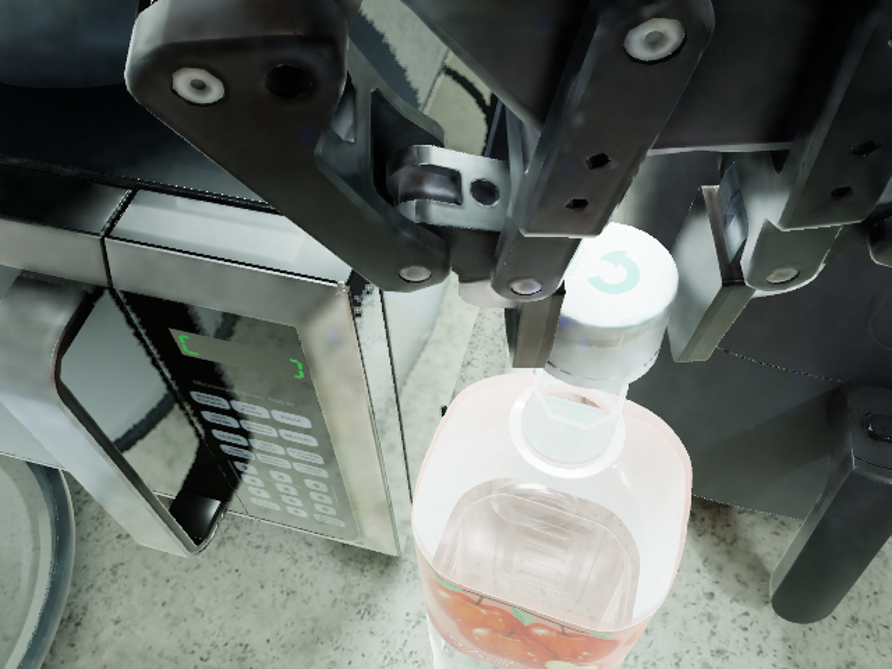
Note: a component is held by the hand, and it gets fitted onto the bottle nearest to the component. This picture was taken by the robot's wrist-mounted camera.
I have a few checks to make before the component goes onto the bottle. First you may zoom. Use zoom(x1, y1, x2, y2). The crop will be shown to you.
zoom(490, 170, 750, 430)
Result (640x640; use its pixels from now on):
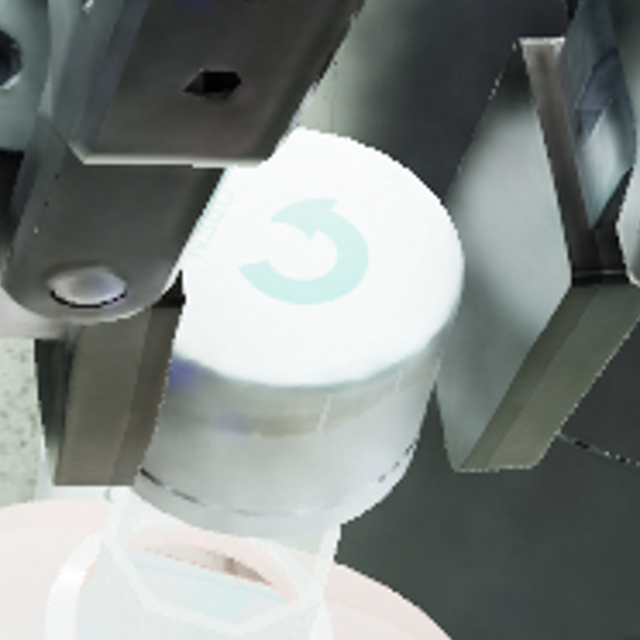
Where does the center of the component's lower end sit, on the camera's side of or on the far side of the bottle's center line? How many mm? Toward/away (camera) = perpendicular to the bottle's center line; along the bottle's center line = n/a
Camera's side, 1.6 mm
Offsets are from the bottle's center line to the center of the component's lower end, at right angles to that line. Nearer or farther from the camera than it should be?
nearer
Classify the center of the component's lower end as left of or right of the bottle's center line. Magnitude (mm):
Left, 0.3 mm
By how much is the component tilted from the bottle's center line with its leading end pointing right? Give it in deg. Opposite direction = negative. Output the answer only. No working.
1
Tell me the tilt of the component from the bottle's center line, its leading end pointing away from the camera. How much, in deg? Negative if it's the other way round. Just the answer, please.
1
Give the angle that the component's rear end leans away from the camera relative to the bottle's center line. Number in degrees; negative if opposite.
-1
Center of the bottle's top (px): (222, 532)
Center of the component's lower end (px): (250, 403)
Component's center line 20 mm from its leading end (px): (278, 269)
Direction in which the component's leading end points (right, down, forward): [0.04, 0.58, 0.82]
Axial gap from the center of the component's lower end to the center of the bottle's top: 25.5 mm
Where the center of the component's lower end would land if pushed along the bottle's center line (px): (216, 544)
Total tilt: 1°
